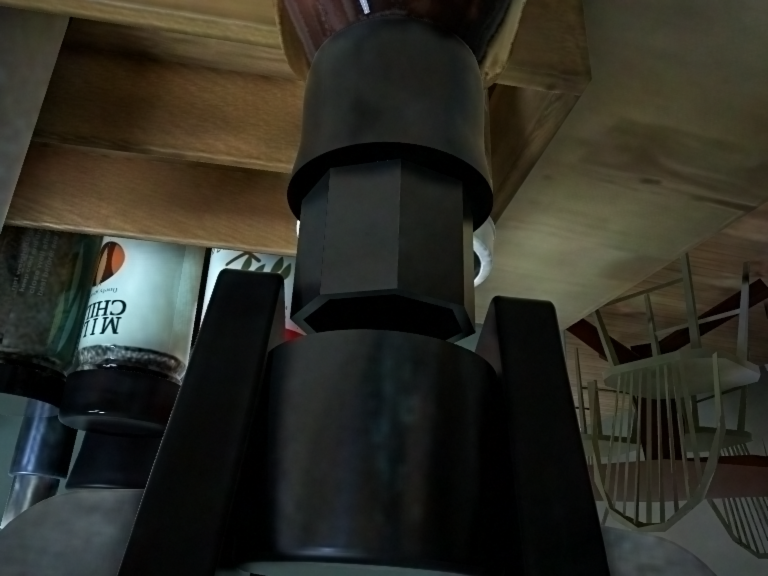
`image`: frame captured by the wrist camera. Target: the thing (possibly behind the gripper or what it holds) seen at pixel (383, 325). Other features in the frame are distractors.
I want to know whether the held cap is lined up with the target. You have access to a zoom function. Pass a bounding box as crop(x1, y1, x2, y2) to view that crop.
crop(210, 126, 660, 576)
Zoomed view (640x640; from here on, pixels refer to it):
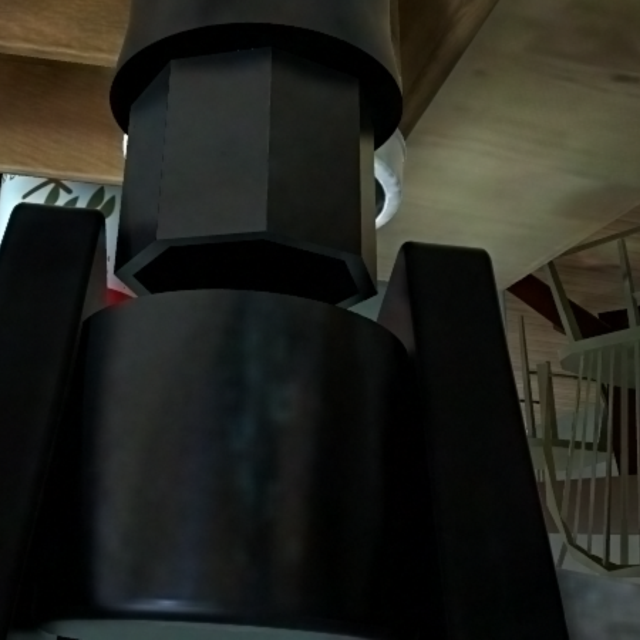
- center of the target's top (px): x=247, y=284
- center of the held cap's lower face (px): x=240, y=359
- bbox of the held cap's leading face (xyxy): [73, 289, 408, 410]
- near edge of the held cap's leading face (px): x=243, y=289
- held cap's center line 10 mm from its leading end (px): x=232, y=488
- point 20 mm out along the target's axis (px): x=236, y=542
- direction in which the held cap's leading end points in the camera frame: [0.06, -0.88, 0.47]
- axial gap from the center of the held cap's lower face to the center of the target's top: 6.5 mm
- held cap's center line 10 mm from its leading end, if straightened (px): x=234, y=490
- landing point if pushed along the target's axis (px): x=243, y=281

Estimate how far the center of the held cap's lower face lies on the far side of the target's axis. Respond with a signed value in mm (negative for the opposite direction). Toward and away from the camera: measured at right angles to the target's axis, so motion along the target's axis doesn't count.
-0.6

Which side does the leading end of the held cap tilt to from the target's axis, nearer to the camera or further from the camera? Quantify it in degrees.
4° further

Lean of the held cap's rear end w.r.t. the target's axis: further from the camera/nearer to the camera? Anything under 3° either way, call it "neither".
nearer

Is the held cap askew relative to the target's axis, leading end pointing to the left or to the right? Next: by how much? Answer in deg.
1° right
